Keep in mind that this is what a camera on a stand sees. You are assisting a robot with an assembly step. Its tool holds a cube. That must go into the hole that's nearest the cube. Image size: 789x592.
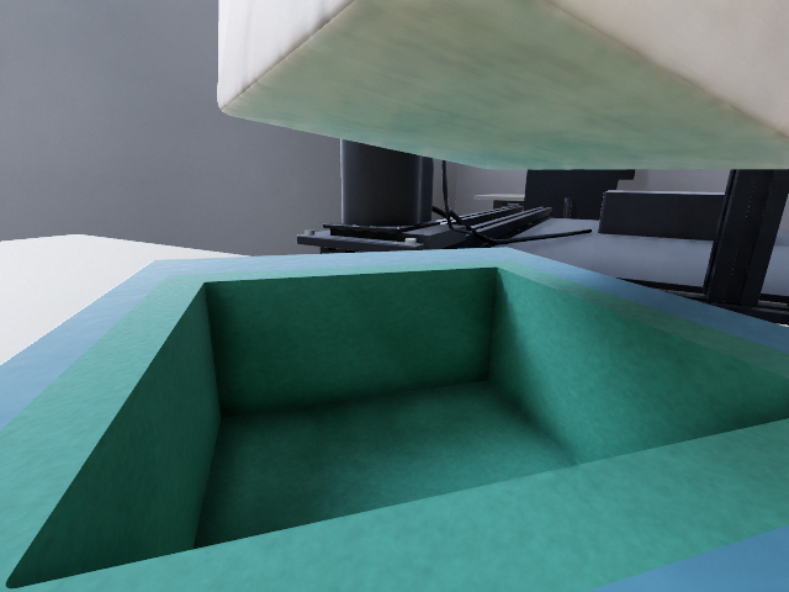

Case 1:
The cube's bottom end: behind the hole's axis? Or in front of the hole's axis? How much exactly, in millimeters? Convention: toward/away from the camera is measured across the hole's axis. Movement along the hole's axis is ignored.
Behind, 11.7 mm

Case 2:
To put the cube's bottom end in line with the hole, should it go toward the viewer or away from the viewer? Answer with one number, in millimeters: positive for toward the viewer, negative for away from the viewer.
11.7

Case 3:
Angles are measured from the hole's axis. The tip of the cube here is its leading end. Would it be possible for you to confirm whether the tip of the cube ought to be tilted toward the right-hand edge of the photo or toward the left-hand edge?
It ought to be tilted toward the right-hand edge.

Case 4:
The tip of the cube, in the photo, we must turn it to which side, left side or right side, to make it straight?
right

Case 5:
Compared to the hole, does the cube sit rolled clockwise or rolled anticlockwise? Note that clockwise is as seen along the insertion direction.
Anticlockwise

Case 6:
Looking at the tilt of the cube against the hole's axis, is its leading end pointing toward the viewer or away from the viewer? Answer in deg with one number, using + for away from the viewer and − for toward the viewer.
-4

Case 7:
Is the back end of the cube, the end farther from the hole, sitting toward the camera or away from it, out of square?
Away from it
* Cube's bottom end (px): [480, 138]
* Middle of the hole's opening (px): [414, 321]
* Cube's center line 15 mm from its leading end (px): [495, 48]
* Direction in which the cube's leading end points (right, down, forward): [-0.12, 0.97, 0.23]
